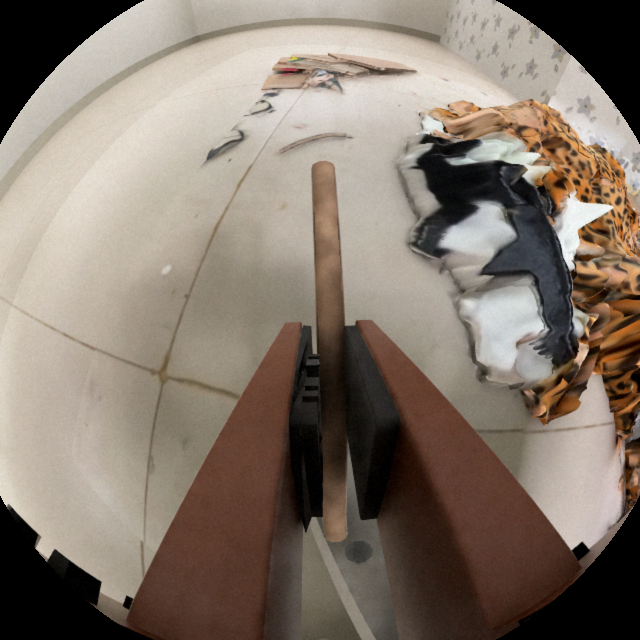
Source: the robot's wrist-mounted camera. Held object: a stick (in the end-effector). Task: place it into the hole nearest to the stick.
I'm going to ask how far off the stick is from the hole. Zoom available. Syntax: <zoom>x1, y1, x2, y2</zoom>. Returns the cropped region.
<zoom>300, 460, 430, 590</zoom>
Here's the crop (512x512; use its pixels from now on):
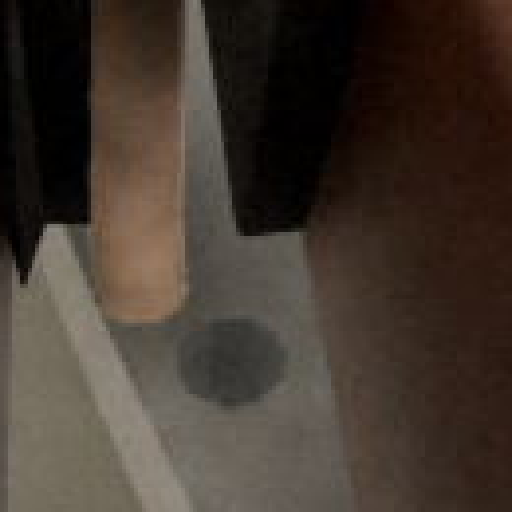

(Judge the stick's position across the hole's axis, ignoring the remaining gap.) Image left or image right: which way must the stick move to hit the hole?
Image right

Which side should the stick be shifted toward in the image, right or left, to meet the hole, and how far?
Right, 7.7 mm

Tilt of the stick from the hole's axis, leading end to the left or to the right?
right

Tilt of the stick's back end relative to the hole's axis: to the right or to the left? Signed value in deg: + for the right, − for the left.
-3

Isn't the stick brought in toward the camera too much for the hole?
No

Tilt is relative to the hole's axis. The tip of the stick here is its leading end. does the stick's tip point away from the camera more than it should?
no

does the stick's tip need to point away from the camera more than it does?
yes

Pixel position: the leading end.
(141, 295)

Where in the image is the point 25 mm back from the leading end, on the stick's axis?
(135, 50)

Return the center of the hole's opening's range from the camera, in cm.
9.3 cm

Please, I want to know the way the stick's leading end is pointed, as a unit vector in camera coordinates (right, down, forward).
[0.04, 0.99, -0.09]

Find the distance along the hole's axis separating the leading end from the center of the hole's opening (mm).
6.3 mm

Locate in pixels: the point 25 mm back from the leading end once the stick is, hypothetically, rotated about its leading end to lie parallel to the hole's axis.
(142, 109)

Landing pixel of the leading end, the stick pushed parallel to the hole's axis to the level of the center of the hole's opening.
(140, 329)

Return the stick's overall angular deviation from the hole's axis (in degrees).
15 degrees
